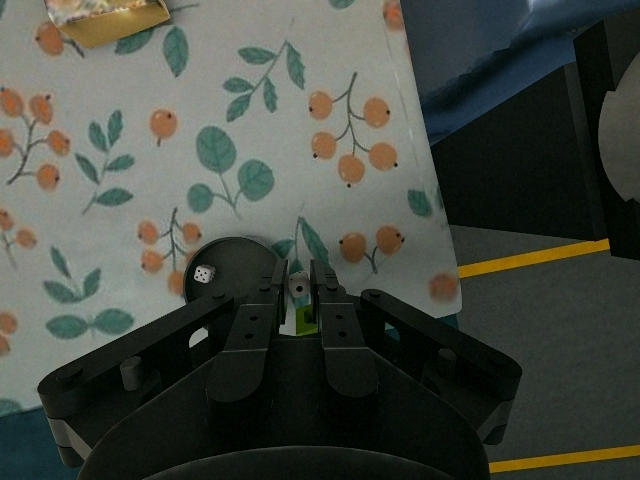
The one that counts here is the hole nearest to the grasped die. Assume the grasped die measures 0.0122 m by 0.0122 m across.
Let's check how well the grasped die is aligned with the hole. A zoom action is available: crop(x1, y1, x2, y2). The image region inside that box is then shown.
crop(280, 240, 380, 340)
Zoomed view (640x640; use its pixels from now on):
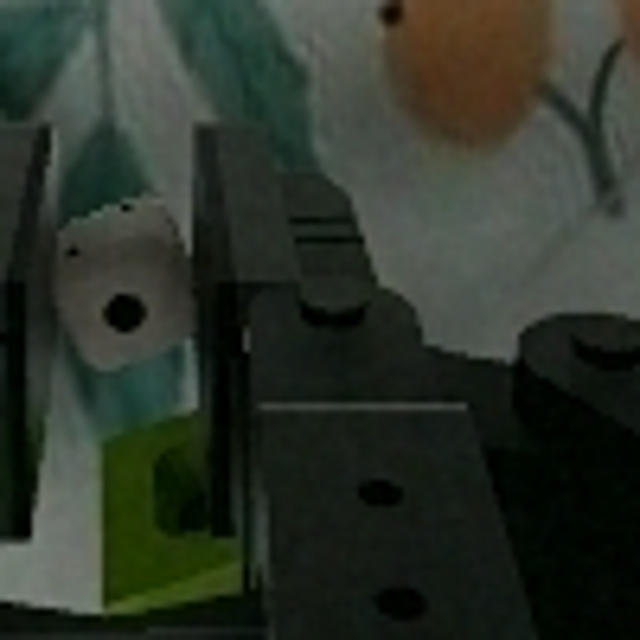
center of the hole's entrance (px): [217, 475]
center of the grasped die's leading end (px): [150, 333]
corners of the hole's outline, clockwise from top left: [152, 452], [275, 410], [289, 499], [156, 544]
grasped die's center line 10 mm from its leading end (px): [109, 248]
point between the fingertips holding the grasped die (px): [124, 248]
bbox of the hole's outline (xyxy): [152, 410, 289, 544]
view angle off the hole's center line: 52 deg
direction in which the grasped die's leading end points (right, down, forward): [0.37, 0.88, 0.31]
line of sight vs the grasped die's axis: 63 deg
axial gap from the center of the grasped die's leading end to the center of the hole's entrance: 20.8 mm
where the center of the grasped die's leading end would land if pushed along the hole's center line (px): [222, 490]
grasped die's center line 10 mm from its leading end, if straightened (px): [113, 252]
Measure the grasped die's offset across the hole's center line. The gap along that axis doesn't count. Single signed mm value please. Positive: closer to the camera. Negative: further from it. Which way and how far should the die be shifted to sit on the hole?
-2.5
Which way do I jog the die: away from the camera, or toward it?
away
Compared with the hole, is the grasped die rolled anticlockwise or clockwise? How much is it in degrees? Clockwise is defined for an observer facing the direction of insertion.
0 deg
